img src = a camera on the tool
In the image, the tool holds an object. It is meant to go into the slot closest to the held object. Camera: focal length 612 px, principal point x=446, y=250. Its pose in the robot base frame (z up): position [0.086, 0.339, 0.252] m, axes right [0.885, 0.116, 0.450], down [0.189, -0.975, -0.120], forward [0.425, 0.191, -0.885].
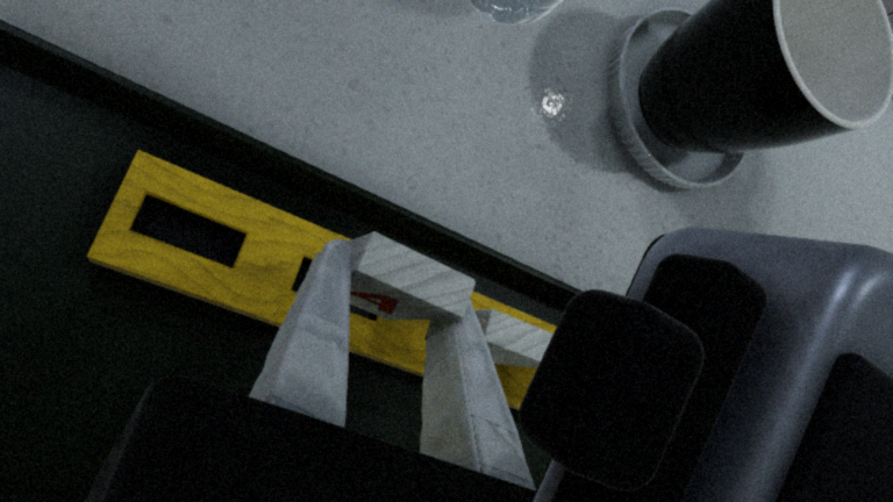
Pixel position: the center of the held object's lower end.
x=352, y=287
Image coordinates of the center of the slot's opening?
x=341, y=289
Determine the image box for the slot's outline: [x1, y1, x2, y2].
[290, 255, 388, 322]
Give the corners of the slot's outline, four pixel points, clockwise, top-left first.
x=304, y=255, x=388, y=288, x=377, y=322, x=290, y=290
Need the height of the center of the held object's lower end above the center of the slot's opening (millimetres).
22.9 mm
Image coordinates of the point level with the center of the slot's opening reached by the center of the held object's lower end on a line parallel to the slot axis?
x=334, y=291
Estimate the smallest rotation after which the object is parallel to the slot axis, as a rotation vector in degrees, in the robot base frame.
[-1, -1, 0]
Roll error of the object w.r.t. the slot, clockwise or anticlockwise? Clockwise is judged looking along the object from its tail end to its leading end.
Clockwise
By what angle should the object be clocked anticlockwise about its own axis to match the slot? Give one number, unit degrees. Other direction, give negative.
+2
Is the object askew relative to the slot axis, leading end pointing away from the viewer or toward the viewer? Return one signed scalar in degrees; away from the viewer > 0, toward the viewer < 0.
0
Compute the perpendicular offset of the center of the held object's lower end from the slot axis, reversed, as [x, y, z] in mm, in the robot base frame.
[2.7, 1.1, 0.0]
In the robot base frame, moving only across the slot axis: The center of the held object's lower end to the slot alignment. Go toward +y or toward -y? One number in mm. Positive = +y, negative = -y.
+1.1
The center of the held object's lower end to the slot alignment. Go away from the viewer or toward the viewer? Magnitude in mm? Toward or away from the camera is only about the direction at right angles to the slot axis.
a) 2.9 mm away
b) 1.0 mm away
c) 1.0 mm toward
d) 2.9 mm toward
a
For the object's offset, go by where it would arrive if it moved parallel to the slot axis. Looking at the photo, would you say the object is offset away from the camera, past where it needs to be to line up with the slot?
No
